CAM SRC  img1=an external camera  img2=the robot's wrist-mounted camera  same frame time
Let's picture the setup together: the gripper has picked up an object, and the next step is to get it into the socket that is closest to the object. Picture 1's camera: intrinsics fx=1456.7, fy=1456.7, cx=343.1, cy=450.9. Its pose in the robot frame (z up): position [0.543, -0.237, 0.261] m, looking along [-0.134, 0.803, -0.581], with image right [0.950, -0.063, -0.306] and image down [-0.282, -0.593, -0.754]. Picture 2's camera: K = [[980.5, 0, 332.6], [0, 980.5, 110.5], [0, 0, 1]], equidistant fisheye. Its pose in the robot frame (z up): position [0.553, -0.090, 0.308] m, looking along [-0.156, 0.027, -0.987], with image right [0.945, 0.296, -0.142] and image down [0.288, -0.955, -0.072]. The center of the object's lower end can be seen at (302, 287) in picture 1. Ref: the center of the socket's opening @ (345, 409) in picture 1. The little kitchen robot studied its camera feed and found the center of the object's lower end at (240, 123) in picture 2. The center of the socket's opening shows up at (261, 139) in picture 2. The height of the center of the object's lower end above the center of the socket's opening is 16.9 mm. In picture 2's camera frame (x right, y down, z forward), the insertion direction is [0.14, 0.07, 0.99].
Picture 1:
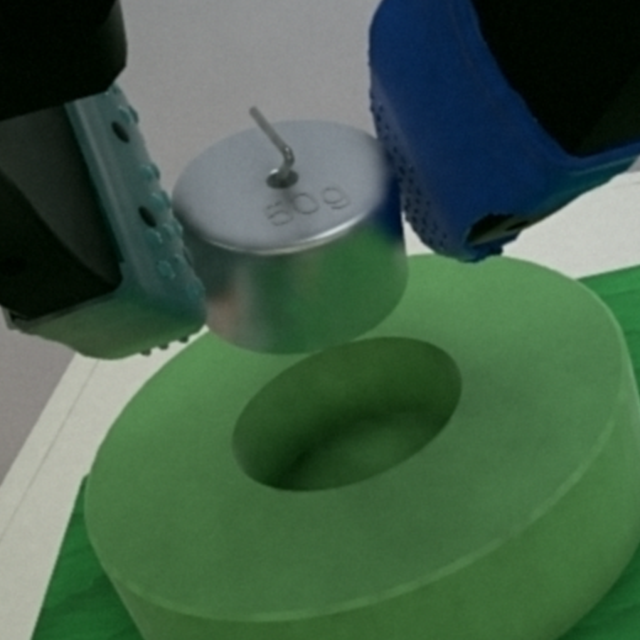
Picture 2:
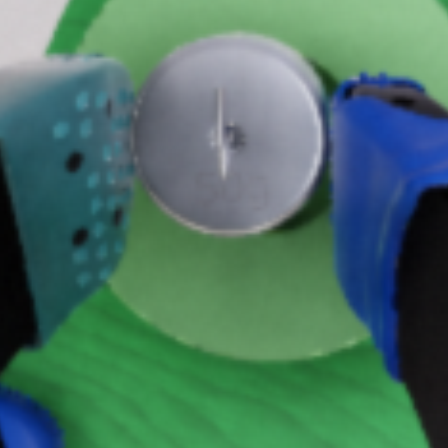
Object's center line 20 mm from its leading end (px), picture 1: (274, 137)
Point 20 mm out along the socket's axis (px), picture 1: (290, 272)
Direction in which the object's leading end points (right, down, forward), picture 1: [0.12, 0.70, 0.70]
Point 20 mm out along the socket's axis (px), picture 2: (228, 132)
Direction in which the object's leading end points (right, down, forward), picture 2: [0.01, -0.11, 0.99]
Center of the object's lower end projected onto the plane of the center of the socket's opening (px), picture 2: (266, 130)
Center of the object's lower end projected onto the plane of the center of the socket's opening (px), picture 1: (347, 401)
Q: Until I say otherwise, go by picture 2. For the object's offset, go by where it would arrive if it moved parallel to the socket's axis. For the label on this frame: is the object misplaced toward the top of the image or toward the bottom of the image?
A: Top
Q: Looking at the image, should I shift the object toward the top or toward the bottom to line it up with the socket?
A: Shift it toward the bottom of the image.
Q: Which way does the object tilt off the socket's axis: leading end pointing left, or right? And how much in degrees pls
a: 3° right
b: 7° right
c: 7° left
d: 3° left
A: c
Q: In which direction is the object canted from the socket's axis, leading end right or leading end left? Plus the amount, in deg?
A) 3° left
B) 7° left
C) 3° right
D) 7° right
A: B
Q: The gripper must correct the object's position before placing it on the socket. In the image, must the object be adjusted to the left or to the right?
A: To the left
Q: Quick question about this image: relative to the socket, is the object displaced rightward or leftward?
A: It's displaced rightward.
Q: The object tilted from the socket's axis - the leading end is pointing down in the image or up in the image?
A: Up
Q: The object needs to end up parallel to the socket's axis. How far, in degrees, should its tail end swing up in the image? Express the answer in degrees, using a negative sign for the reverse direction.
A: 10
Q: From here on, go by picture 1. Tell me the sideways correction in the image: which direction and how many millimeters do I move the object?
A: Left, 1 mm
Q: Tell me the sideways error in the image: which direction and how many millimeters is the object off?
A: Right, 1 mm
